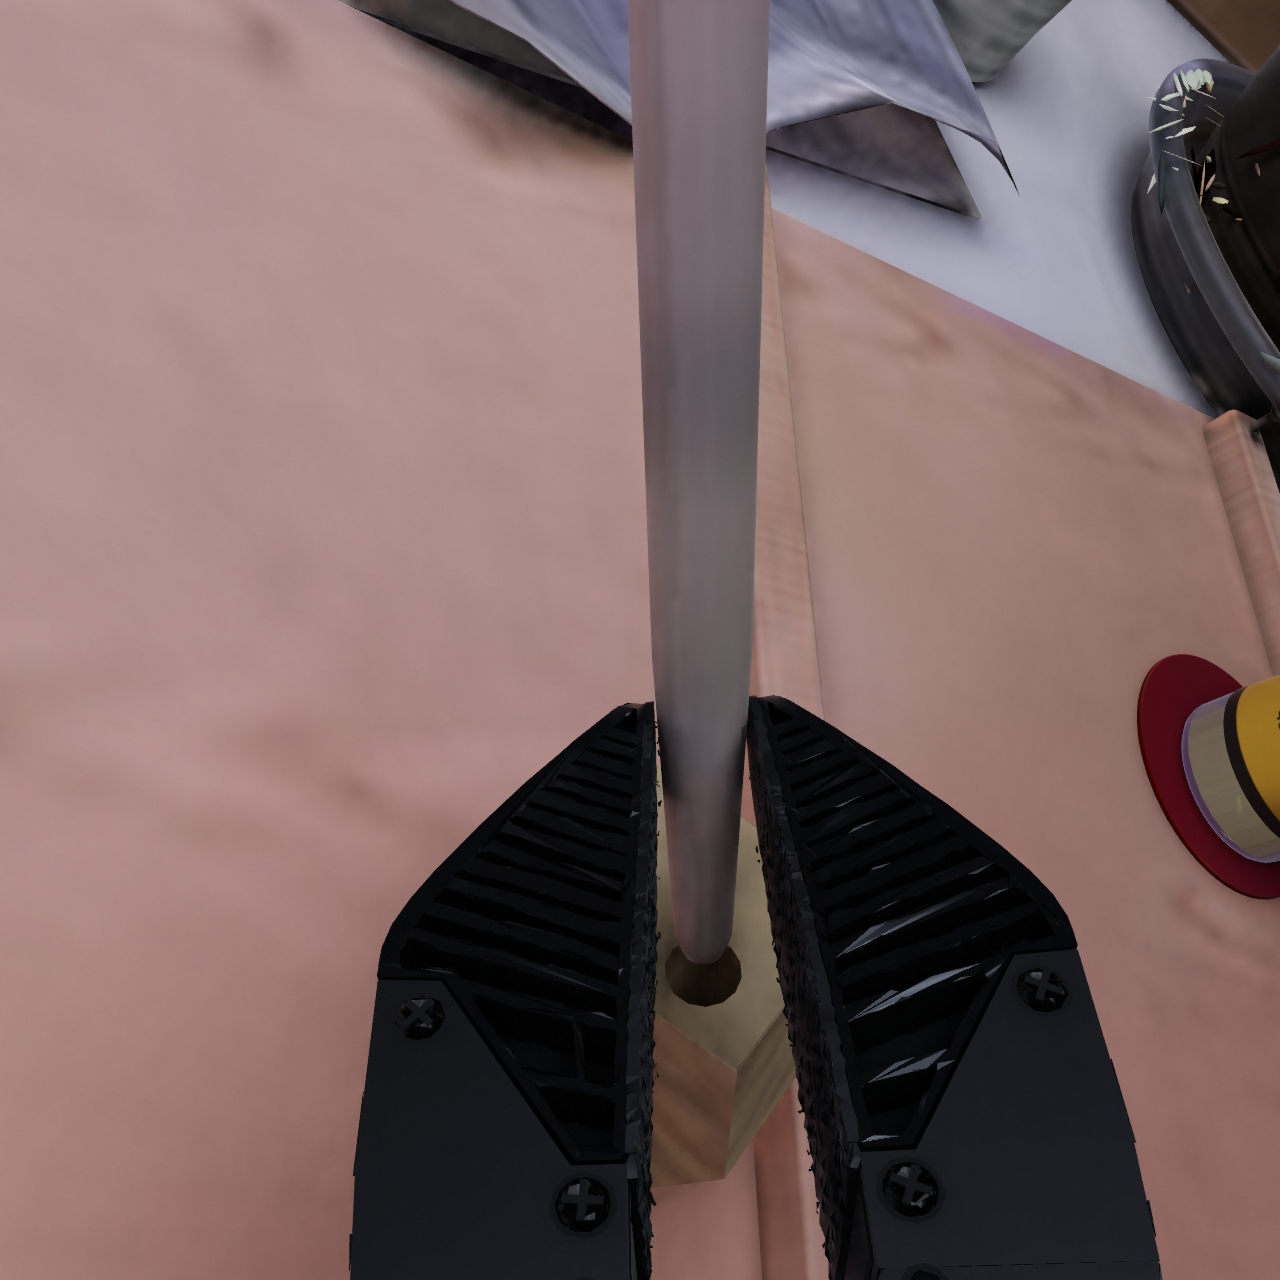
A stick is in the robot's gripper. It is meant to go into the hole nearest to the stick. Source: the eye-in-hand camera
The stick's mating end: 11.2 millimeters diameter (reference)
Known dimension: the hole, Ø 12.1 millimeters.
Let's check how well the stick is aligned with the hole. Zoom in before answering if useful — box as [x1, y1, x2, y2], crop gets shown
[520, 750, 840, 1070]
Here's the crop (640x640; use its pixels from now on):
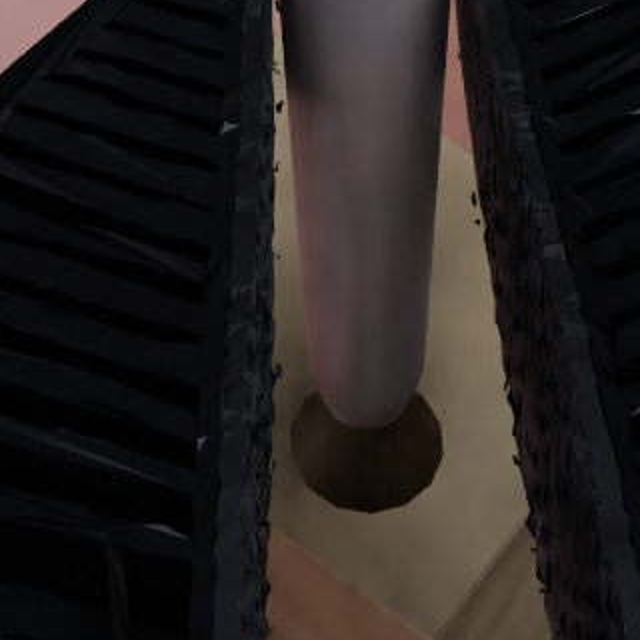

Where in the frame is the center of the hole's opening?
(366, 441)

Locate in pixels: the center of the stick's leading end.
(366, 395)

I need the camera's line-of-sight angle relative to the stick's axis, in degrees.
38

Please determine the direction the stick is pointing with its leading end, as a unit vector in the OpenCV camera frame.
[0.03, 0.78, 0.62]

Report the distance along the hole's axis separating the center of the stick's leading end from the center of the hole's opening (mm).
6.8

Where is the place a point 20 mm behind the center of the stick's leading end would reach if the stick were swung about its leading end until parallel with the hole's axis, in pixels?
(375, 252)

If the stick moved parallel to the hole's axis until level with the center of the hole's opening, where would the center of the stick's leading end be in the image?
(363, 439)

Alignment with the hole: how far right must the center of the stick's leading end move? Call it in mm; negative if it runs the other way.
0.3

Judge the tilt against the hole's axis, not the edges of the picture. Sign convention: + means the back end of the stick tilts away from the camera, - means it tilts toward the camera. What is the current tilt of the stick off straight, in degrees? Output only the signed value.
+8

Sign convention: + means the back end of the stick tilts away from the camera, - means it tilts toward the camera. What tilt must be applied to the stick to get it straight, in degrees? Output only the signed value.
-8

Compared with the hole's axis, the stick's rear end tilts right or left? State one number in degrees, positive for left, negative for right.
2

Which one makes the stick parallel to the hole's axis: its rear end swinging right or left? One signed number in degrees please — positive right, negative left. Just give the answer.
2
